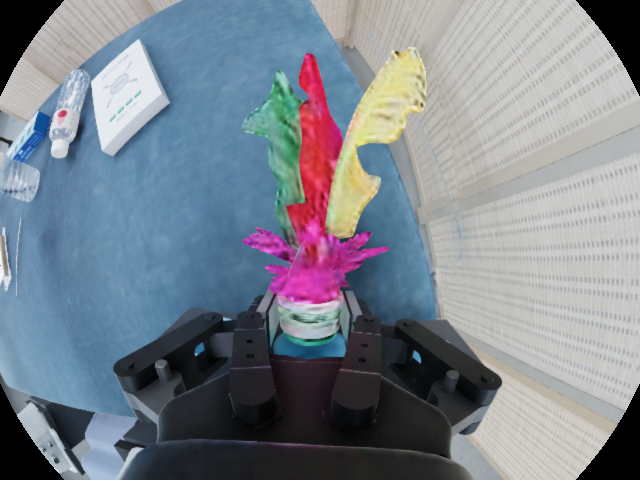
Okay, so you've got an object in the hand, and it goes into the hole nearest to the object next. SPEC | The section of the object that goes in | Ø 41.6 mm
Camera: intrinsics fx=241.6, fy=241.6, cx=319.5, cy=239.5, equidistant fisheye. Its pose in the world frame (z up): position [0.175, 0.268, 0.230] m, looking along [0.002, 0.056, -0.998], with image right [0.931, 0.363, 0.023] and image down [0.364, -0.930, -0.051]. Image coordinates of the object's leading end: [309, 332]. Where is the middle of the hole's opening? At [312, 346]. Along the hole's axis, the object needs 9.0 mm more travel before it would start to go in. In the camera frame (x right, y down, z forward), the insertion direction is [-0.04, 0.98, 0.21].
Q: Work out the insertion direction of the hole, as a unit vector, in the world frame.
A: [0.32, -0.91, -0.26]

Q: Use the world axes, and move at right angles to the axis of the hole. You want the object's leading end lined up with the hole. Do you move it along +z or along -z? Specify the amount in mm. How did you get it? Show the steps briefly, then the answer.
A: Move right ≈ 2.1 mm, along [0.94, 0.33, 0.00]
Move farther from the camera ≈ -3.5 mm, along [-0.09, 0.24, -0.97]
z: 2.1 × 0.0 + -3.5 × -0.97 = 3.4 mm
So: +z, 3.4 mm

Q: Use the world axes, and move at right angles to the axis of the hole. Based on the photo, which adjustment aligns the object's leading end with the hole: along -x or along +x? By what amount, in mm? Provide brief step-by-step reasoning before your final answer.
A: Move right ≈ 2.1 mm, along [0.94, 0.33, 0.00]
Move farther from the camera ≈ -3.5 mm, along [-0.09, 0.24, -0.97]
x: 2.1 × 0.94 + -3.5 × -0.09 = 2.3 mm
So: +x, 2.3 mm

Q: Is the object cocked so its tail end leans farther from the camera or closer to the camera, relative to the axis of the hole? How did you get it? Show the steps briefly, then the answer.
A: If it were straight, the object would be seen about 56° from end-on
It's seen about 60° from end-on
Its tail end leans 60 - 56 = 4° farther from the camera, so its leading end points closer to the camera
So: farther

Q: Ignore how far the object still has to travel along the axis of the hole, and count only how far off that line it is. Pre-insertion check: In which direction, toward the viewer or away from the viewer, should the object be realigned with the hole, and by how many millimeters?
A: Toward the viewer, 3.5 mm

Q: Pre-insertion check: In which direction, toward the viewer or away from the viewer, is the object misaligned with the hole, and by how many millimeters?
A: Away from the viewer, 3.5 mm

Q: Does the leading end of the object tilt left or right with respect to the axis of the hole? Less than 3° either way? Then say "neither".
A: neither
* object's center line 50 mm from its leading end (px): [311, 258]
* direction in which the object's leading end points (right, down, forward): [-0.04, 0.99, 0.14]
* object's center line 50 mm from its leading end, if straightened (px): [311, 259]
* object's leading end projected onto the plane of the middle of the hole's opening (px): [309, 343]
